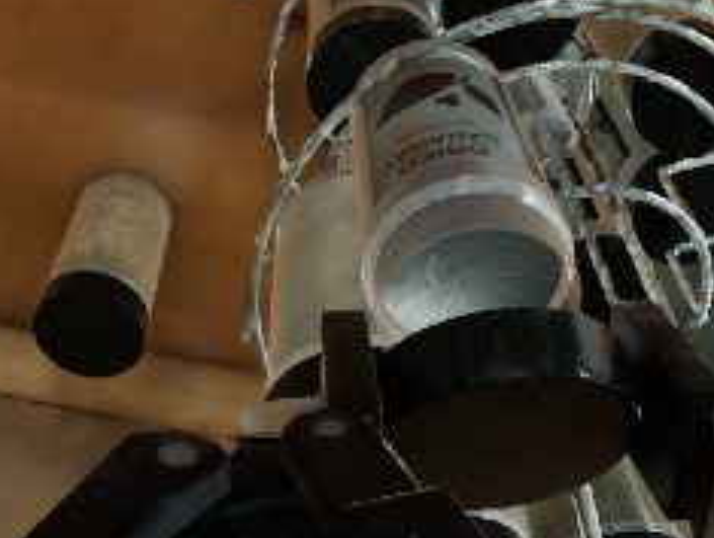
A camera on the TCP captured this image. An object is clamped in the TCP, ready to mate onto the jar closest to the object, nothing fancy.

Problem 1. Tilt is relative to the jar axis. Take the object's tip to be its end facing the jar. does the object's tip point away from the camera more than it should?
no
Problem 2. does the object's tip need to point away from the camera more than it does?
yes
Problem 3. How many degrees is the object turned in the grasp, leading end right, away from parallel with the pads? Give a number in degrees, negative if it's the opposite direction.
-0.4
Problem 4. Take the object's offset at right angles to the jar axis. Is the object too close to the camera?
Yes.
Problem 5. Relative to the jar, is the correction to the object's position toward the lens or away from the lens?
Away from the lens
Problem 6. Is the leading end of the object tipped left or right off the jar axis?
Right
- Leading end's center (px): (495, 386)
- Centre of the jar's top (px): (479, 312)
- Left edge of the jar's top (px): (377, 336)
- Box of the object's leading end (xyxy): [359, 305, 626, 451]
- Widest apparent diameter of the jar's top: 210 px
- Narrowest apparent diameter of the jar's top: 162 px
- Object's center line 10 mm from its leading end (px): (502, 438)
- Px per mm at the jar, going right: 5.3
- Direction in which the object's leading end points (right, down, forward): [-0.01, -0.61, 0.79]
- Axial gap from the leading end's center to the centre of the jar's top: 29.1 mm
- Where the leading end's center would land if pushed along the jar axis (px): (471, 283)
